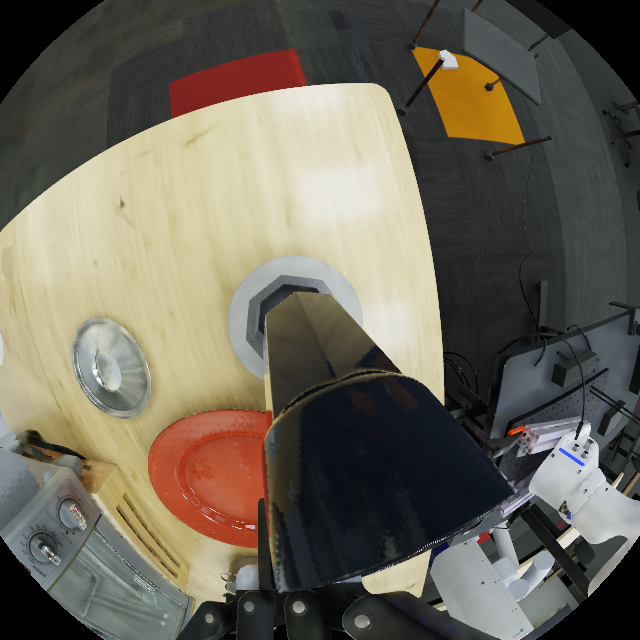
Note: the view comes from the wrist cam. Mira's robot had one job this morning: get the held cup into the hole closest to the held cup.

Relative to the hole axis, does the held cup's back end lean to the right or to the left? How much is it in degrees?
9° right
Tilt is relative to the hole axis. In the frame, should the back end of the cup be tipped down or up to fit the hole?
up
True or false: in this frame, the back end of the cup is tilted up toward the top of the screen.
False
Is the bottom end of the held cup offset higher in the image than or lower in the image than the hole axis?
higher
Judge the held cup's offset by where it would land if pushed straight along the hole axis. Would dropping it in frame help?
Yes
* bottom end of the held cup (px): (305, 330)
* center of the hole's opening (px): (295, 325)
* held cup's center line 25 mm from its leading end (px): (316, 355)
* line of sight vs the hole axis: 13°
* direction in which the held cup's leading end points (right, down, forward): [-0.26, -0.51, 0.82]
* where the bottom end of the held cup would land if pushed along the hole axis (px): (302, 318)
